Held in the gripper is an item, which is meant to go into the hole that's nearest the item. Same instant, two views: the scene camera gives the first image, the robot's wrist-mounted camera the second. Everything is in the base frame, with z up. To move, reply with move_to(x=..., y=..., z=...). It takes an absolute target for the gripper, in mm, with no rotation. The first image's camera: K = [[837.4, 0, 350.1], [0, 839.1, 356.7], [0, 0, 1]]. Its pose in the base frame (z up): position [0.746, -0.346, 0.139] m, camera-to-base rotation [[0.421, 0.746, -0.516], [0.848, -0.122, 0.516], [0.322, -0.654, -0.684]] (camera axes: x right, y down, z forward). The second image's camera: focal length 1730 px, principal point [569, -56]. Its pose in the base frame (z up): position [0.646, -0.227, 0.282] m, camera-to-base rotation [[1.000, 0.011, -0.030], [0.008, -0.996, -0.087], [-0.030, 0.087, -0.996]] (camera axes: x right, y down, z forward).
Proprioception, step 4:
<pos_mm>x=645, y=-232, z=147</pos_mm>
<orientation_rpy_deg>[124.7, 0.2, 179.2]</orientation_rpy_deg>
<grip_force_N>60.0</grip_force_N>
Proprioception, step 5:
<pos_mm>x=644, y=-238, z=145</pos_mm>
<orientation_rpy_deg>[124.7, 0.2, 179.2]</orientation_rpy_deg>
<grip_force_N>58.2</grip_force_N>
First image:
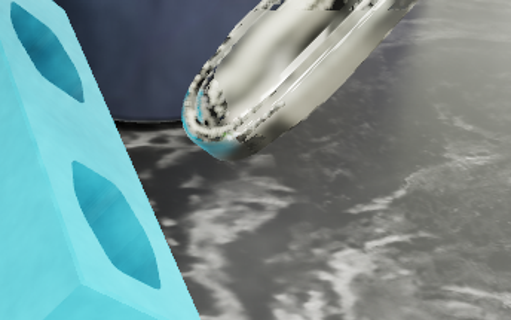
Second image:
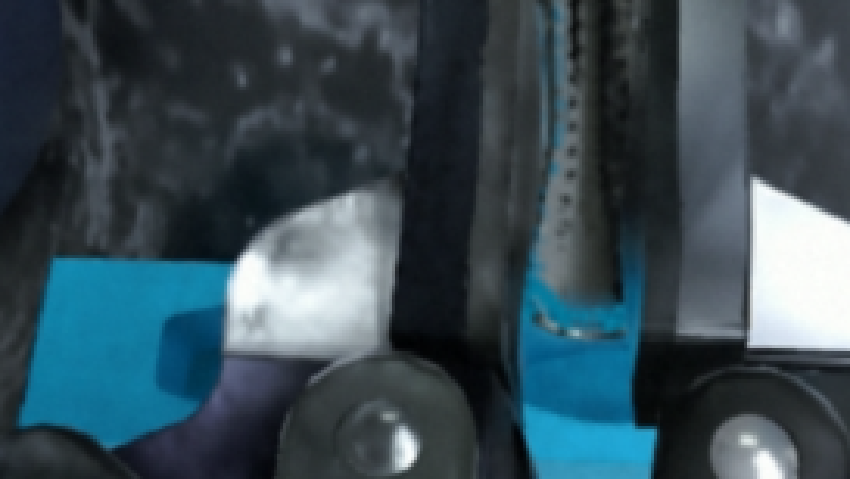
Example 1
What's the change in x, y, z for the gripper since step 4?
x=-1, y=-6, z=-2
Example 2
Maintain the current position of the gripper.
move_to(x=644, y=-238, z=145)
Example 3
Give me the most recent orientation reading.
[124.7, 0.2, 179.2]
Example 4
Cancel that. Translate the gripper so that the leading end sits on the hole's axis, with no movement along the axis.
move_to(x=647, y=-239, z=146)
